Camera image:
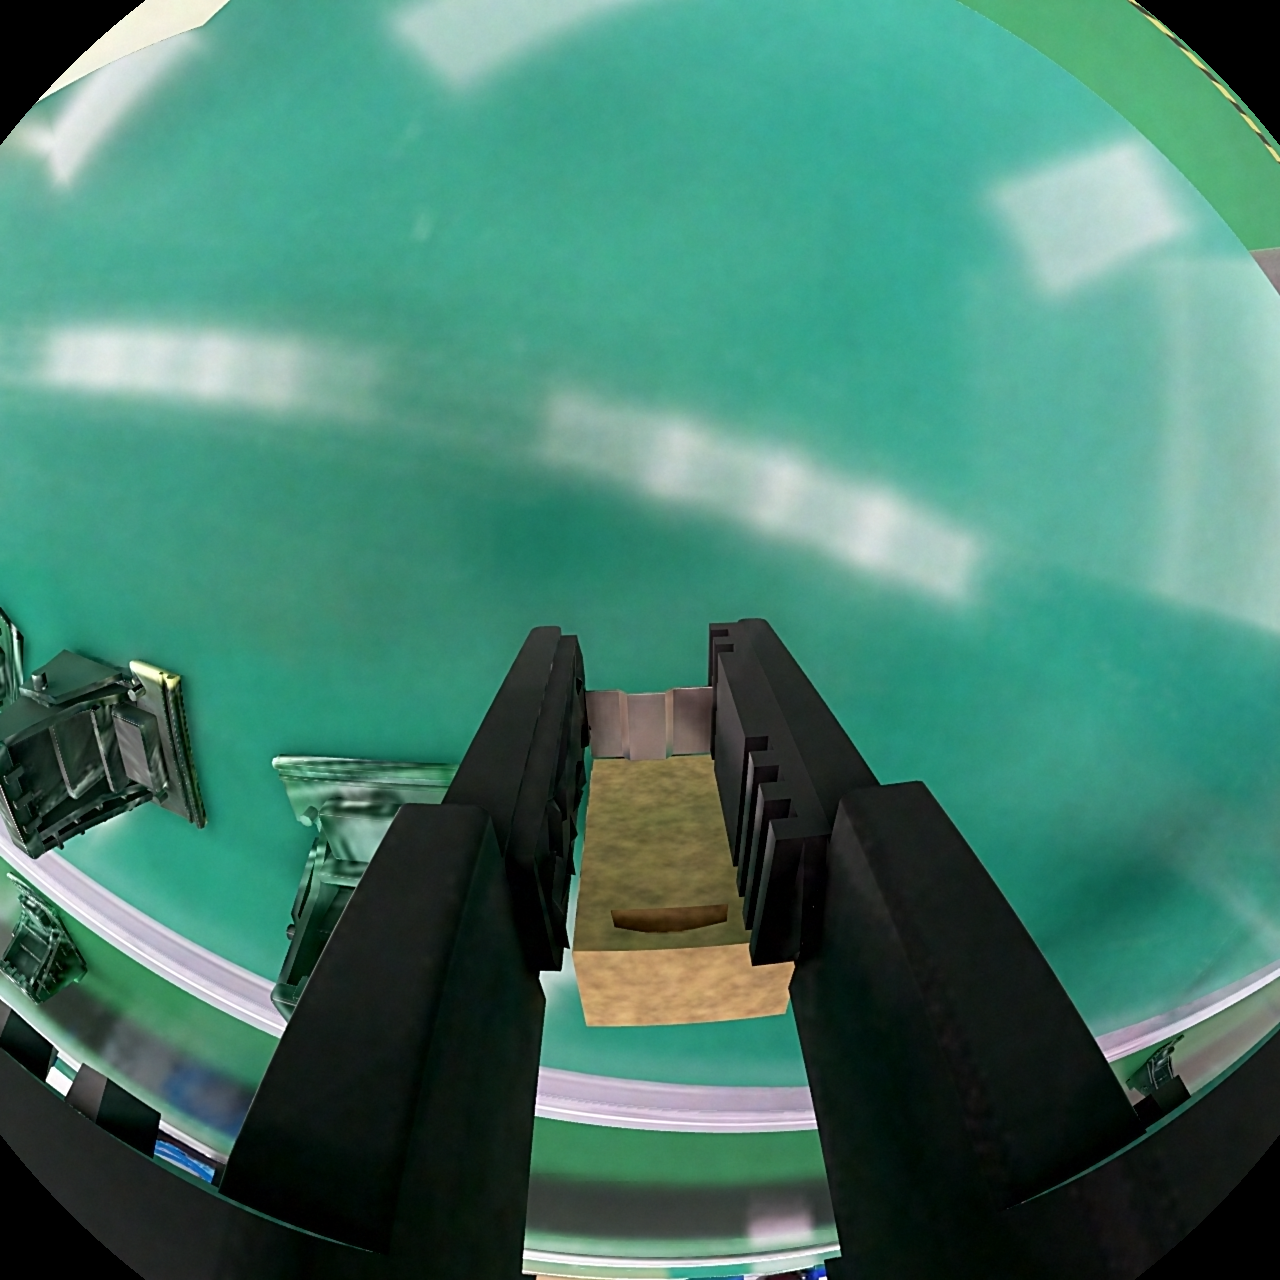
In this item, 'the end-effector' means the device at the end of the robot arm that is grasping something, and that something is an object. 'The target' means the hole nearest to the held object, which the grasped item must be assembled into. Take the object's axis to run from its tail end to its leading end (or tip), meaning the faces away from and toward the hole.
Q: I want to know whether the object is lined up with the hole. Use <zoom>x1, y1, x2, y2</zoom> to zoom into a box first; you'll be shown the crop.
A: <zoom>450, 560, 840, 950</zoom>
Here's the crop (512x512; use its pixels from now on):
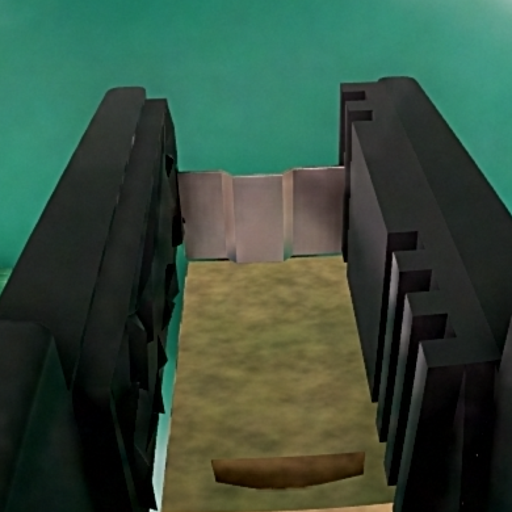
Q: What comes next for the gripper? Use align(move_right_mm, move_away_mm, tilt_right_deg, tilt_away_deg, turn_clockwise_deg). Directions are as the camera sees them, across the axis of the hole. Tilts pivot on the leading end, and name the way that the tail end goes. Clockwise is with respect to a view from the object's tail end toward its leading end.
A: align(1.9, 0.2, 0, 8, 0)
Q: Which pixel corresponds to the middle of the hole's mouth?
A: x=289, y=472
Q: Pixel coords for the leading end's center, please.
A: x=267, y=252
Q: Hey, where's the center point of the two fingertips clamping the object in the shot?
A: x=263, y=159
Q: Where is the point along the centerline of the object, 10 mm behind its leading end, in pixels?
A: x=265, y=168
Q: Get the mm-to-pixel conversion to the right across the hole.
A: 8.0
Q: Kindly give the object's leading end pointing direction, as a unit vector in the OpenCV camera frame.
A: [0.03, 0.89, 0.46]
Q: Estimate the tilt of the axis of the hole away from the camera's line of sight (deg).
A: 41.6°
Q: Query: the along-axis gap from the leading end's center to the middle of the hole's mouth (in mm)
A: 33 mm
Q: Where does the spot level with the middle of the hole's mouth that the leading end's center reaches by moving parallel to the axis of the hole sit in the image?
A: x=274, y=473
